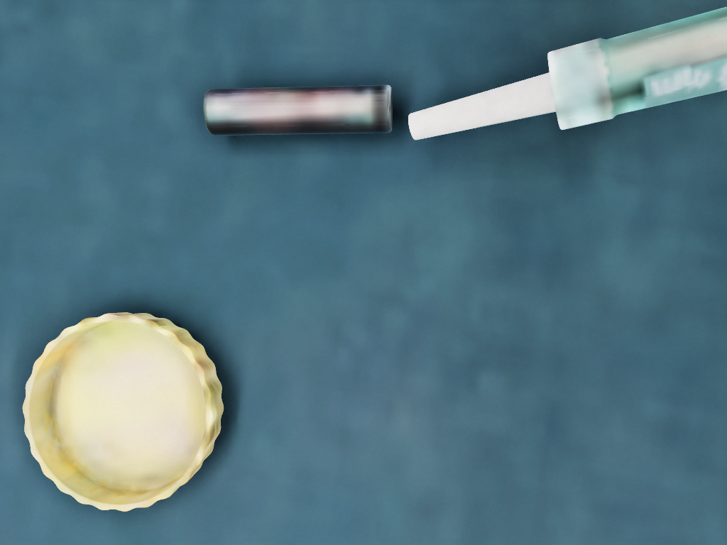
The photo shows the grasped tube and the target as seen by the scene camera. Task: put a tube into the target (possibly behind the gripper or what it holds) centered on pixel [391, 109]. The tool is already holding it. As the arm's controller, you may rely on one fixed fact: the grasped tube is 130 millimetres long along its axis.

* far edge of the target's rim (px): [392, 109]
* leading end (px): [412, 126]

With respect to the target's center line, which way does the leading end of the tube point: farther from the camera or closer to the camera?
farther

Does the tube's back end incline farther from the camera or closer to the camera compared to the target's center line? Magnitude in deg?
15 degrees closer
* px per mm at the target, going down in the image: 4.3

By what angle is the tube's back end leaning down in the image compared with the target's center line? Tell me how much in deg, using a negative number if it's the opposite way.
-13

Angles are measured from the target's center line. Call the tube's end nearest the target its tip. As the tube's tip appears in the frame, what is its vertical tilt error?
Tip tilted down
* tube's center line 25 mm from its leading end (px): [525, 99]
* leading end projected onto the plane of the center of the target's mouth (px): [390, 127]

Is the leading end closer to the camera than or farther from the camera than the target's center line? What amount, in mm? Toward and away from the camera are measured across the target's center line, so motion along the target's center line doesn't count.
Unclear from this view: probably between 20.0 mm closer and 6.0 mm farther. A closer look or another angle would help.
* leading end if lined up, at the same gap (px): [412, 108]
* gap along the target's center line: 5.0 mm
